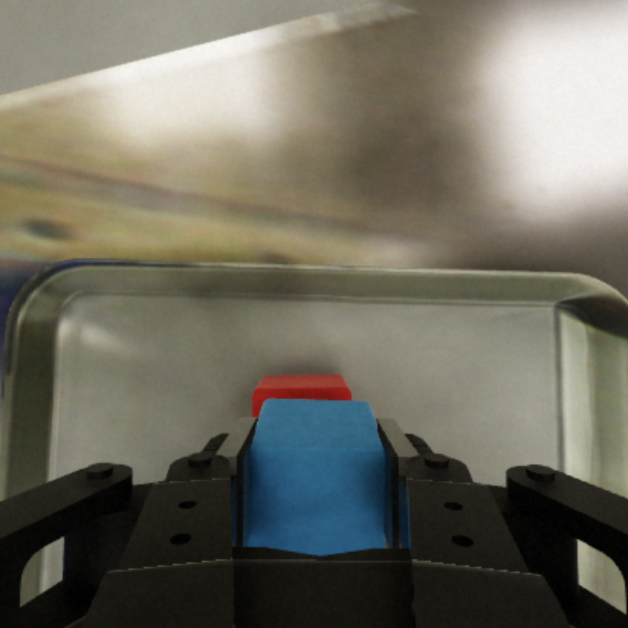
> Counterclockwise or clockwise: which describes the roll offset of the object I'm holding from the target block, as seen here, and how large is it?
Clockwise, 2°.
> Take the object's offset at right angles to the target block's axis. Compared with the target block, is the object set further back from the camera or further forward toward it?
Further forward
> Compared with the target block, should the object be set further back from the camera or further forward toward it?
Further back
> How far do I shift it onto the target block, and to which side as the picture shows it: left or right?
4.4 mm to the left
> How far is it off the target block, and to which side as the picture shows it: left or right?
4.4 mm to the right
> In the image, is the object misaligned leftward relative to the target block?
No
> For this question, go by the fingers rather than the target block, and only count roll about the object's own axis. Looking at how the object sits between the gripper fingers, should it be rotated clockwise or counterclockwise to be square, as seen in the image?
Counterclockwise
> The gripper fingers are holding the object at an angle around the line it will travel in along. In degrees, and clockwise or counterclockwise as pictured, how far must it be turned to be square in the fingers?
2 degrees, counterclockwise
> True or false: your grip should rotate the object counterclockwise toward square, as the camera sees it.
True
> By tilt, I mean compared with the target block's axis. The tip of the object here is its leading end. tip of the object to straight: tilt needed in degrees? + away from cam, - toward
+10°
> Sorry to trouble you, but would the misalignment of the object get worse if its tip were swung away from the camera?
No
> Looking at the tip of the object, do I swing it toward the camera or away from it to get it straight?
Away
